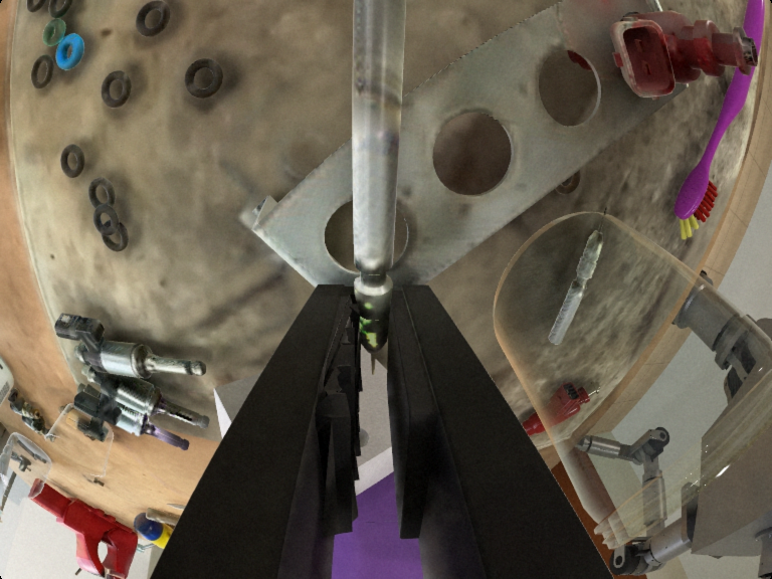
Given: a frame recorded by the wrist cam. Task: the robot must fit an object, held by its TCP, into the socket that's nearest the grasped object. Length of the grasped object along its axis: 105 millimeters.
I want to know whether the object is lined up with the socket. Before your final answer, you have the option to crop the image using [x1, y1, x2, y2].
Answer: [280, 290, 480, 490]
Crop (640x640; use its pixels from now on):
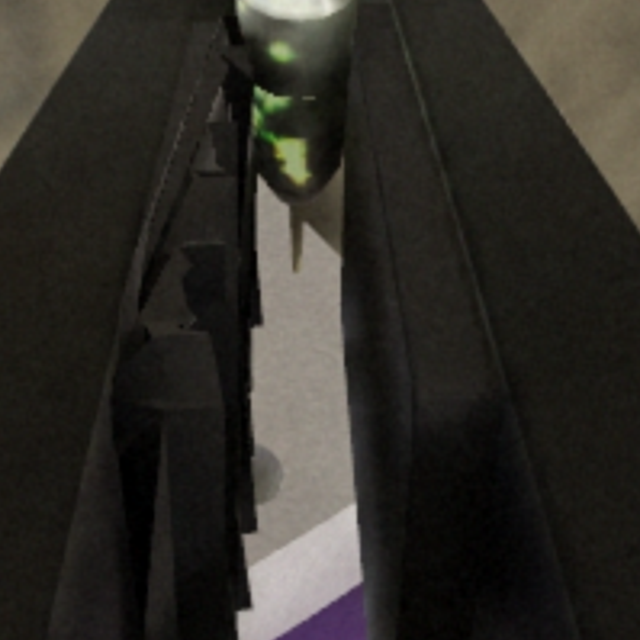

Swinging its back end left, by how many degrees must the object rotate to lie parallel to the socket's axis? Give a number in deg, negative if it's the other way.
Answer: -11

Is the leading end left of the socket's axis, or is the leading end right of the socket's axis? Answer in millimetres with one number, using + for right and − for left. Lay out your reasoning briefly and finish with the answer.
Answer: Leading end at [296, 274], socket at [247, 472]
Gap along the axis ≈ 31.6 mm
Pushed straight in, it lands at [227, 469]
Its miss has a component of 20.3 px left
Scale that way ≈ 9.39 px/mm
Offset = 20.3 / 9.39 = 2.2 mm
=> -2.2

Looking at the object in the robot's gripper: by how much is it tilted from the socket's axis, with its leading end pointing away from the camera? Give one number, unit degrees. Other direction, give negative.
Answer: 12
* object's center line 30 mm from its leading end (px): [299, 10]
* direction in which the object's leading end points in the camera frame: [-0.03, 0.76, 0.64]
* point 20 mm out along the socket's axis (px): [290, 360]
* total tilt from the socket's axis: 16°
